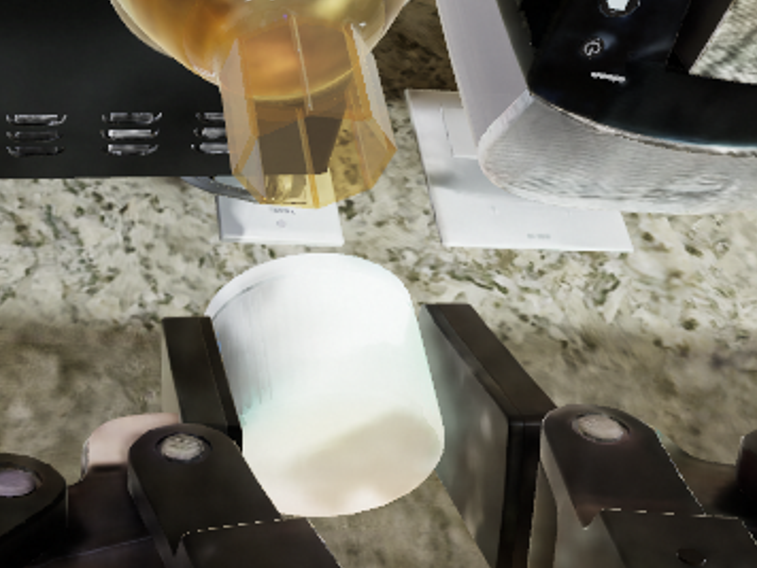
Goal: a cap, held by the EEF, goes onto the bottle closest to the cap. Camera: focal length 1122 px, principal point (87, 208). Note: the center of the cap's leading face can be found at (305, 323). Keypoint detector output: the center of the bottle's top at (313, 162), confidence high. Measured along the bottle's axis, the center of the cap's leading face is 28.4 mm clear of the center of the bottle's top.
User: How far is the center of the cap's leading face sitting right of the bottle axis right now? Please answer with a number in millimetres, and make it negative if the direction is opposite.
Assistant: -5.8
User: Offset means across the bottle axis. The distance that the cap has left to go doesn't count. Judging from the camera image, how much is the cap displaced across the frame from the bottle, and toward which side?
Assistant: 5.8 mm toward the left
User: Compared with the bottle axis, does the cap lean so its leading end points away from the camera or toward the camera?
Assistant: Away
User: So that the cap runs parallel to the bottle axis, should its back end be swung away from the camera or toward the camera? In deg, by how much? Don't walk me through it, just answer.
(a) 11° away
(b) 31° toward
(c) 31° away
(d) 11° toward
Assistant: a
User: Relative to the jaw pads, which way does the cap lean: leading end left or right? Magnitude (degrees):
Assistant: Right, 3°
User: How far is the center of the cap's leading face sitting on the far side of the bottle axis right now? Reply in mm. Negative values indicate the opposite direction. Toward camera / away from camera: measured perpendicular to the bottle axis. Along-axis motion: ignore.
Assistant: 1.9
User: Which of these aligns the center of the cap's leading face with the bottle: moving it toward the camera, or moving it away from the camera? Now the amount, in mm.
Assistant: Toward, 1.9 mm
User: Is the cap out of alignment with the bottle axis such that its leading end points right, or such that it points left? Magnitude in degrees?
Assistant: Right, 1°
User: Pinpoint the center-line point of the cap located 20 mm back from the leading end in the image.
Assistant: (322, 432)
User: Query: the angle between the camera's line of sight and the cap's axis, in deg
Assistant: 50°
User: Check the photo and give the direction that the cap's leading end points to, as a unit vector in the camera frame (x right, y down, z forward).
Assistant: [0.03, -0.69, 0.73]
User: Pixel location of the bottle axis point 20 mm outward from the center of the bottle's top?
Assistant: (333, 263)
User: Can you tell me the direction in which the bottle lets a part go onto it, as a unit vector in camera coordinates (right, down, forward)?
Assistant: [-0.04, -0.80, 0.60]
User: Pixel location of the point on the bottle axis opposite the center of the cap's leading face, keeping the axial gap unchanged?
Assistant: (343, 310)
